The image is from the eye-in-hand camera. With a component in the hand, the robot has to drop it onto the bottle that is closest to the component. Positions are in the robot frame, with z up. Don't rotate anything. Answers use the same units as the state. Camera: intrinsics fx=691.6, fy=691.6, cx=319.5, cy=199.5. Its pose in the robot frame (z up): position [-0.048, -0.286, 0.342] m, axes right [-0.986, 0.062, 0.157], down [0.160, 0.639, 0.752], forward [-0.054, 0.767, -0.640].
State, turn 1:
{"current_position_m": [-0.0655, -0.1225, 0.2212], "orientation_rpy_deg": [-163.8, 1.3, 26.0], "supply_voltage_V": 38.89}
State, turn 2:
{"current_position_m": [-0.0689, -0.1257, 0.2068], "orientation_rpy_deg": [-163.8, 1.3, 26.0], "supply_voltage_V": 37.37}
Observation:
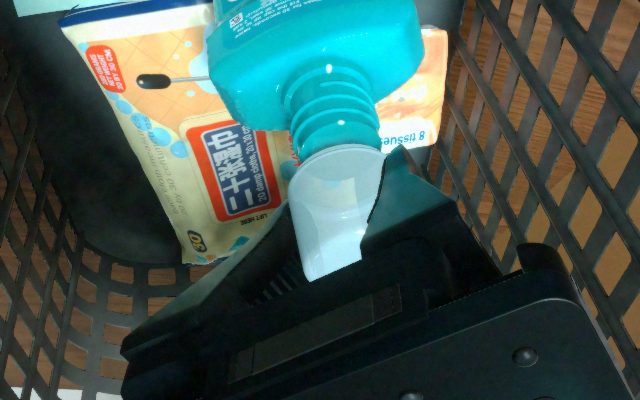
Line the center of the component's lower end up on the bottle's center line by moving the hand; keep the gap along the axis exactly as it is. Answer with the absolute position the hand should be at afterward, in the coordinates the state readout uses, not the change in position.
[-0.0704, -0.1260, 0.2068]
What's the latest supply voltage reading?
37.37 V
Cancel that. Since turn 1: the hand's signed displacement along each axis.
[-0.0034, -0.0032, -0.0144]
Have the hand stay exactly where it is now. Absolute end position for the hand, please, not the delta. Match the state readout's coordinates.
[-0.0689, -0.1257, 0.2068]
